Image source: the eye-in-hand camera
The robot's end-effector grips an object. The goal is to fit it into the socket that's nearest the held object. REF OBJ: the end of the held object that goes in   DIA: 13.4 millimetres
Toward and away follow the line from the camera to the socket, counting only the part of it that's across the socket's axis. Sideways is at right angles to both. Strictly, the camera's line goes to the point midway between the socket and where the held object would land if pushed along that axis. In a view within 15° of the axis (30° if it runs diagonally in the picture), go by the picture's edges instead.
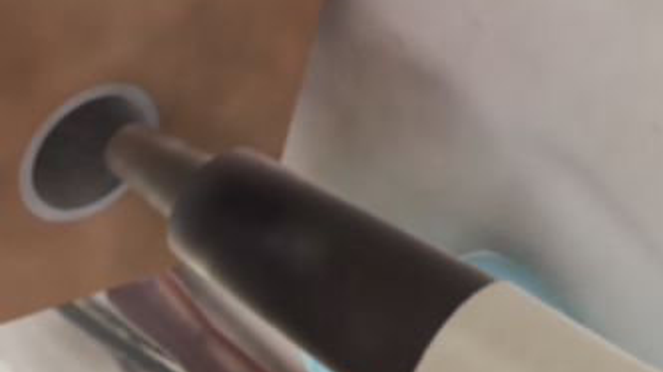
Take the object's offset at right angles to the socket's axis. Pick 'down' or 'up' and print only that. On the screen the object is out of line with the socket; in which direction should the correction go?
down

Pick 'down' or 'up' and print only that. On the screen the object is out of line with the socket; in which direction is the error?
up

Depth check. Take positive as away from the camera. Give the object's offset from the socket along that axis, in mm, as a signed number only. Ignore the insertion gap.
-2.2

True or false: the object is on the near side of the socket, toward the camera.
True

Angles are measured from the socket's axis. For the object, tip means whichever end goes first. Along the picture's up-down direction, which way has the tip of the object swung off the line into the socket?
Downward

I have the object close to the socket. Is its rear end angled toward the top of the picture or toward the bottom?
Top
